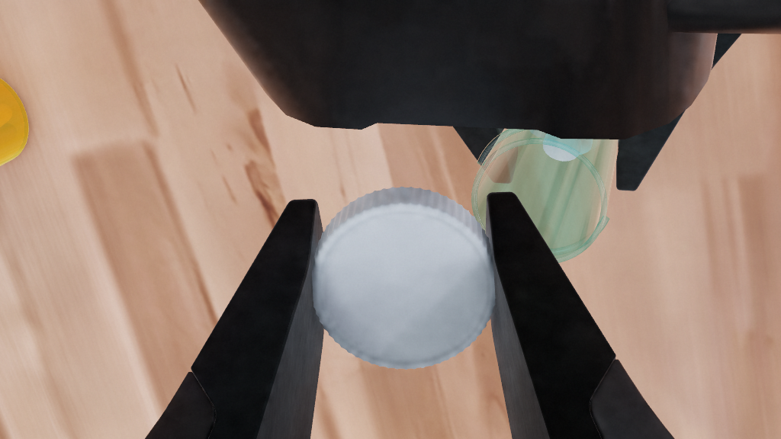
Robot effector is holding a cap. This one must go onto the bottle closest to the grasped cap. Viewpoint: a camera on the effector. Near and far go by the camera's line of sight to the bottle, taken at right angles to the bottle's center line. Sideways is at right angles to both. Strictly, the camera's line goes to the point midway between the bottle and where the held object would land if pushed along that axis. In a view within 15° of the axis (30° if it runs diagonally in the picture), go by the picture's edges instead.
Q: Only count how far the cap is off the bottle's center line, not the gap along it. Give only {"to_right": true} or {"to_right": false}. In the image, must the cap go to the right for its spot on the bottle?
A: {"to_right": true}

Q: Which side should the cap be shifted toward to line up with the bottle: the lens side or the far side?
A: the lens side

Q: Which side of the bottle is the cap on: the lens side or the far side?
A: the far side

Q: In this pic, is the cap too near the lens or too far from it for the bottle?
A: Too far

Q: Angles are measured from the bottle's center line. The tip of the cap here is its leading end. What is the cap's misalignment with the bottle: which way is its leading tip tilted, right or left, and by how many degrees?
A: Left, 13 degrees

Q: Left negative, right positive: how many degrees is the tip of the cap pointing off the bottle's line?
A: -13°

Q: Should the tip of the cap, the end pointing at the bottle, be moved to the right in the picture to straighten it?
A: Yes
